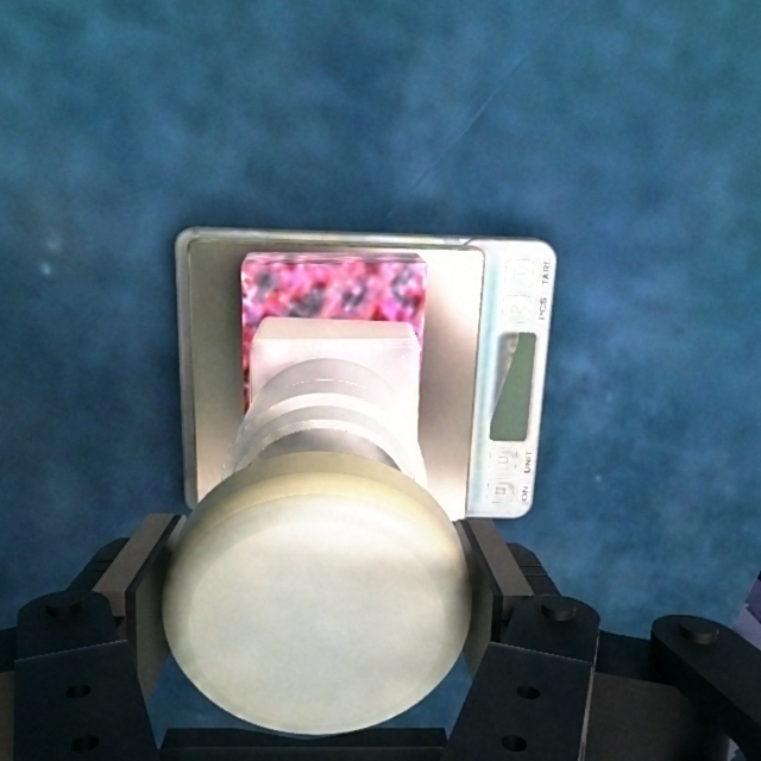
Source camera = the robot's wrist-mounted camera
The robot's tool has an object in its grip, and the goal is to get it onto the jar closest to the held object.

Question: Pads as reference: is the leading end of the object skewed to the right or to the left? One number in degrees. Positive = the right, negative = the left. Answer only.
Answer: 0

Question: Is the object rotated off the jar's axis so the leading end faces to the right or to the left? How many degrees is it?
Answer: 1° left

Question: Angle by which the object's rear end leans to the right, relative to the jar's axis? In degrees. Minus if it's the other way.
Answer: 1

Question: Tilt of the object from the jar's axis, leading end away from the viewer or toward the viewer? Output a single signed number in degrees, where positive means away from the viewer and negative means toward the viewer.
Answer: -6

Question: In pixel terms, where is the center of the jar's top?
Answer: (323, 512)

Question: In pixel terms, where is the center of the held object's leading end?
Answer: (320, 578)

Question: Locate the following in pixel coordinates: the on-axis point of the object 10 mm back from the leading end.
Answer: (318, 613)

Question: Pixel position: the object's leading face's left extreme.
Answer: (172, 572)

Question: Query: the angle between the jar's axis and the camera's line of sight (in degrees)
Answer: 26

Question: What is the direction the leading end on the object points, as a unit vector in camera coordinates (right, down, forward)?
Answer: [-0.05, -0.38, 0.92]

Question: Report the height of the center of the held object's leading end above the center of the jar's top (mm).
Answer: 28

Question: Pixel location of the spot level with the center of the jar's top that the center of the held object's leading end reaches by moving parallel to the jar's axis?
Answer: (324, 513)

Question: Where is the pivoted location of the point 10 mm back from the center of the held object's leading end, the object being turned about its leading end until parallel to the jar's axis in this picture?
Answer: (318, 608)

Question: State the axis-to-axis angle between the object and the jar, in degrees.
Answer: 6
